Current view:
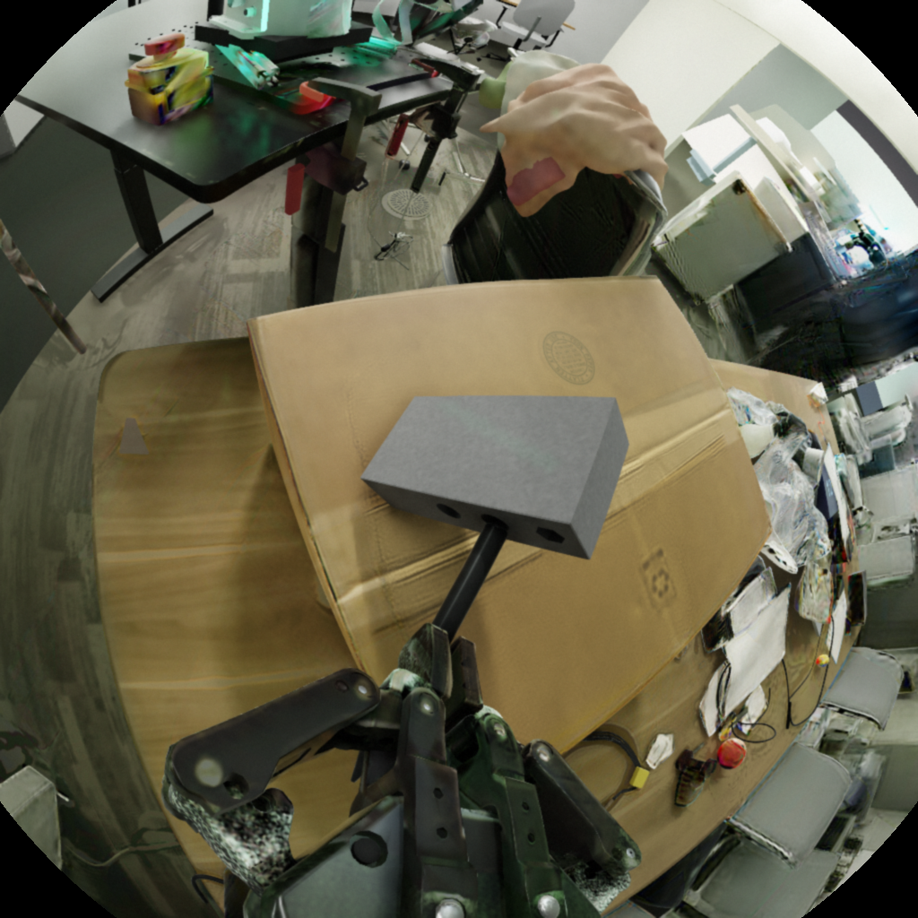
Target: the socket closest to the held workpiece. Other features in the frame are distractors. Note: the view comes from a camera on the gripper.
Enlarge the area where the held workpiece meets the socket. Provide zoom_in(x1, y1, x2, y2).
zoom_in(430, 490, 550, 610)
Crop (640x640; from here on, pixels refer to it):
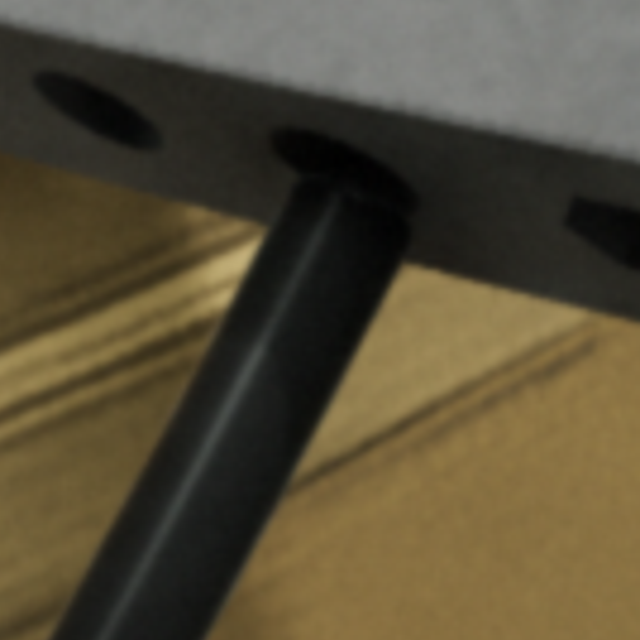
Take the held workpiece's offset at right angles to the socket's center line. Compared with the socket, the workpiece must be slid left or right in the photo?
Left
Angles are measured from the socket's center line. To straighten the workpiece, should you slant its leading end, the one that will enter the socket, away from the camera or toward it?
away
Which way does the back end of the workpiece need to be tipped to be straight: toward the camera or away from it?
The back end needs to be tipped toward the camera.
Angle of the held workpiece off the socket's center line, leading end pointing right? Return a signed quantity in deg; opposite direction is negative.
1
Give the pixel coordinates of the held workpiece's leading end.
x=361, y=197
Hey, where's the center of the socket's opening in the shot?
x=344, y=172
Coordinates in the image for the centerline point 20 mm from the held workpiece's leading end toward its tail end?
x=244, y=423
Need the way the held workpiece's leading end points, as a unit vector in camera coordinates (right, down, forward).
[0.47, -0.81, 0.34]
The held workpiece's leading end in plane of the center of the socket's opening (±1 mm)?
Yes
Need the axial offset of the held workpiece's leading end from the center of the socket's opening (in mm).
1
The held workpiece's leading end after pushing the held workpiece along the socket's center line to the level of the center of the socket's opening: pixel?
x=364, y=189
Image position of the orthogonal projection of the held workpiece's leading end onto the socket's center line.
x=340, y=180
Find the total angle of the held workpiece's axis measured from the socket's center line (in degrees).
4
